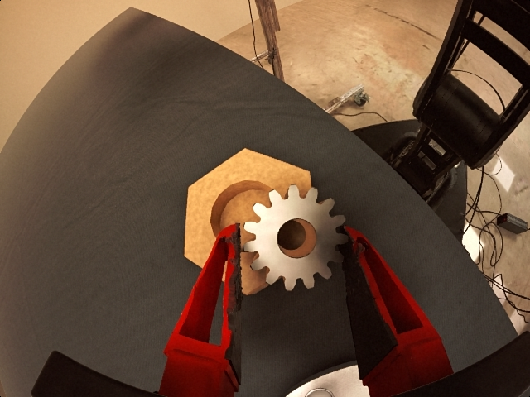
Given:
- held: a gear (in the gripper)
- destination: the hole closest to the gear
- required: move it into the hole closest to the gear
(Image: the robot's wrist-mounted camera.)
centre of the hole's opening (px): x=244, y=214
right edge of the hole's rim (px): x=282, y=212
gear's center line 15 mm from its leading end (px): x=294, y=236
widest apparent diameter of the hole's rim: 75 px
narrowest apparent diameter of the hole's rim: 69 px
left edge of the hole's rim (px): x=210, y=216
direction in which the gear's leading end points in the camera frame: [0.02, 0.11, 0.99]
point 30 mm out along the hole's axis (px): x=225, y=196
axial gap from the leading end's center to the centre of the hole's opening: 8 mm
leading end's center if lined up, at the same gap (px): x=240, y=210
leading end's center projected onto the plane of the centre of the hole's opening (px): x=292, y=237

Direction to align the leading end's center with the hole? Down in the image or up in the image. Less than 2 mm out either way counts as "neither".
up

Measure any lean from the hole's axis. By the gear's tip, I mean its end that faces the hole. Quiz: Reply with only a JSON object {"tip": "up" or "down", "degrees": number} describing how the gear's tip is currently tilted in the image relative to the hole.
{"tip": "up", "degrees": 14}

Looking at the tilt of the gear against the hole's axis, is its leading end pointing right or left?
left

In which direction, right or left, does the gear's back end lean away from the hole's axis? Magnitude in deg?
10 deg right

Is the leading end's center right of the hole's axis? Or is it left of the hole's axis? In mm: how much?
26 mm right

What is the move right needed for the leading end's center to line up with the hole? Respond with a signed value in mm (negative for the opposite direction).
-26
